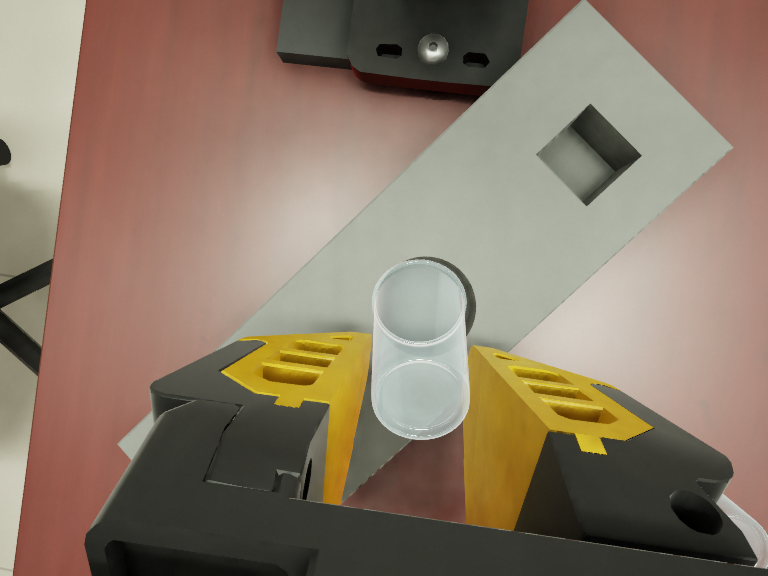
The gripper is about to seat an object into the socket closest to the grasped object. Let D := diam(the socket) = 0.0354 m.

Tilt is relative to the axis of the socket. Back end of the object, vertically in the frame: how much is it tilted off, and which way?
23.0°, down

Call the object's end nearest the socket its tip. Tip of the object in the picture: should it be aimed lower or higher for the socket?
lower

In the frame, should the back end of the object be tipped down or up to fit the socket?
up

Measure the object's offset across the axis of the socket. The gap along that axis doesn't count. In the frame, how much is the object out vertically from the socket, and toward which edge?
1.5 mm, toward the top edge

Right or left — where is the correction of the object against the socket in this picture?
Right

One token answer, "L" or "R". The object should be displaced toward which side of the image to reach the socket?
R
